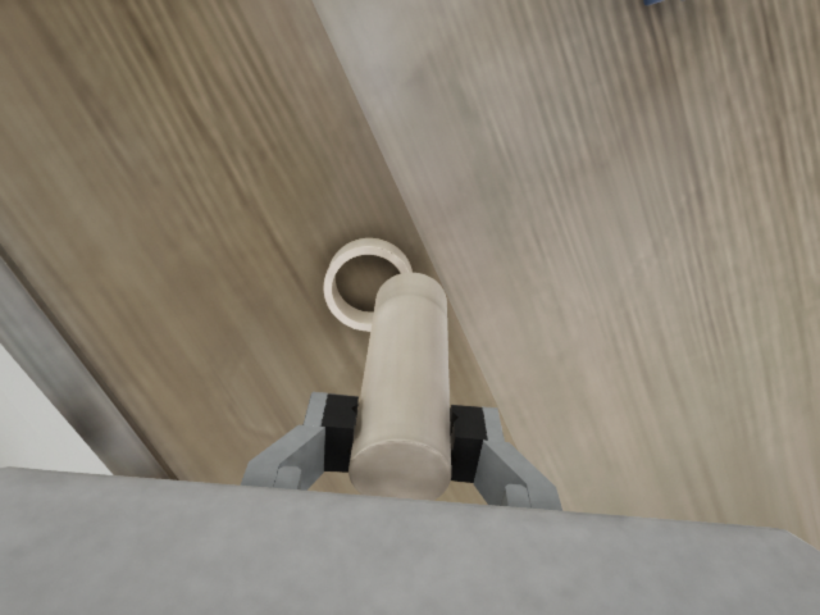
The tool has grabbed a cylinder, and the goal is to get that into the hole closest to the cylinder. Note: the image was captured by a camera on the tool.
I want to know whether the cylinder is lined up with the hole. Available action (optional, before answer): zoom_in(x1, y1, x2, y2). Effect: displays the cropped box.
zoom_in(230, 255, 590, 615)
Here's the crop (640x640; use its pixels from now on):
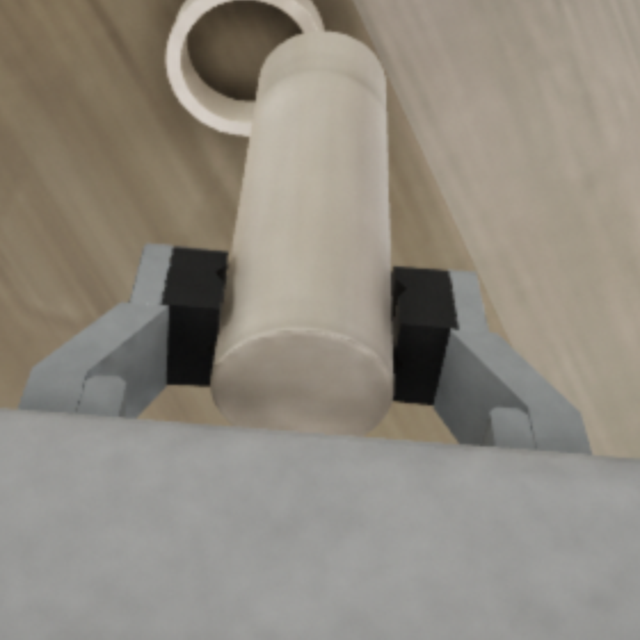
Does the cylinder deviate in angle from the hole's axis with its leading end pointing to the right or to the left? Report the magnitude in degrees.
1° right
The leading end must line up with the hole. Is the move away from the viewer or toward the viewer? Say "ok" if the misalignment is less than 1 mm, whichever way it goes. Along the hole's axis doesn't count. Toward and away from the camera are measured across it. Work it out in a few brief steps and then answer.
Leading end at (322, 83), hole at (246, 62)
Gap along the axis ≈ 18.4 mm
Pushed straight in, it lands at (321, 56)
Its miss has a component of 12.9 px toward the viewer
Scale that way ≈ 3.73 px/mm
Offset = 12.9 / 3.73 = 3.5 mm
=> Away
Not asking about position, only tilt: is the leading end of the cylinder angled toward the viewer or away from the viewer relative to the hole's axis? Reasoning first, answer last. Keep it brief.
Leading end at (322, 83)
50 mm back along its center line: (314, 228)
If it were straight, that would be at (323, 182)
The difference has a component of 49.4 px away from the viewer
At about 4.67 px/mm, that's 49.4 / 4.67 = 10.6 mm
Its tail end leans asin(10.6 / 50) = 12° that way, so its leading end points toward the viewer
=> Toward
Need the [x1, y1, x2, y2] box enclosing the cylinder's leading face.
[259, 29, 385, 134]
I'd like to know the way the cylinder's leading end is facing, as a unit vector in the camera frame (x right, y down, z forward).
[0.03, -0.56, 0.83]
